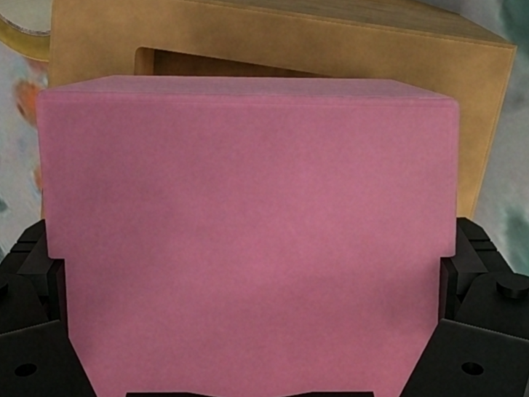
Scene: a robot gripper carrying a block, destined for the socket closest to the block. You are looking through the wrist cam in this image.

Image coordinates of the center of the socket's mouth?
x=257, y=193

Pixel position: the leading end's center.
x=254, y=212

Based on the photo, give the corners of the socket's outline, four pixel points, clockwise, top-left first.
x=137, y=46, x=415, y=86, x=363, y=323, x=114, y=289

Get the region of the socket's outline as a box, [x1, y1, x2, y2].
[114, 46, 415, 323]

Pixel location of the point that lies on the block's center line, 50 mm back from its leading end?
x=252, y=281

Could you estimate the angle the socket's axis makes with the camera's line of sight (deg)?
22 degrees

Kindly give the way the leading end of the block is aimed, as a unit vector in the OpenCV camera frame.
[0.00, -0.17, 0.99]

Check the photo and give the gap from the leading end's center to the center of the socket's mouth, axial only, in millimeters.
16.2 mm

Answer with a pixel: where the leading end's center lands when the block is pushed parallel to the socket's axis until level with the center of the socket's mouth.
x=255, y=189

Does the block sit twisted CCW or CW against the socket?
It sits twisted 8° CCW.

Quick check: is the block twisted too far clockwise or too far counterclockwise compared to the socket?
counterclockwise

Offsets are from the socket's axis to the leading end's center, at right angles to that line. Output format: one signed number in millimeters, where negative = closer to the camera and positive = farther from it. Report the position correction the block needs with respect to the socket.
1.1

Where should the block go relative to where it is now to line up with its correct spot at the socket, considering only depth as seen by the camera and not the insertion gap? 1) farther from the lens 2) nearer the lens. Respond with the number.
1

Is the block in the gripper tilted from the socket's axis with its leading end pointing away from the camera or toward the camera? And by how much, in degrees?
away, 9 degrees

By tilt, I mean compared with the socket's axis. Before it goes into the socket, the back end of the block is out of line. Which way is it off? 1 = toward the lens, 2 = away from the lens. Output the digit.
1

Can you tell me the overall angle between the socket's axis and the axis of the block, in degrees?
9 degrees
